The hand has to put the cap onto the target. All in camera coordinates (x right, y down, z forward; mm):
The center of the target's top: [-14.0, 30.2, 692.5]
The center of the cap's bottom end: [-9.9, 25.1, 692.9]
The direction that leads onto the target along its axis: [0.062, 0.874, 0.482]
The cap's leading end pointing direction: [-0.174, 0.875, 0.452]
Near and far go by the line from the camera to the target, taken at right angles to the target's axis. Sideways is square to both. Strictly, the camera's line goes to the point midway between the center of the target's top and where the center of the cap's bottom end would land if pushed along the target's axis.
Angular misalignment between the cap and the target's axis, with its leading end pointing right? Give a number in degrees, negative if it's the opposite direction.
-14
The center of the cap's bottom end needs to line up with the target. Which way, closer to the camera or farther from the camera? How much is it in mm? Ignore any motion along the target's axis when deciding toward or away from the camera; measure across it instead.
closer, 2.5 mm
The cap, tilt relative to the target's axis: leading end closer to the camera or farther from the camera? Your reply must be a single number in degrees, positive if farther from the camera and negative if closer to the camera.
-1
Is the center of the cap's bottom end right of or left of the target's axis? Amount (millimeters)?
right, 4.5 mm
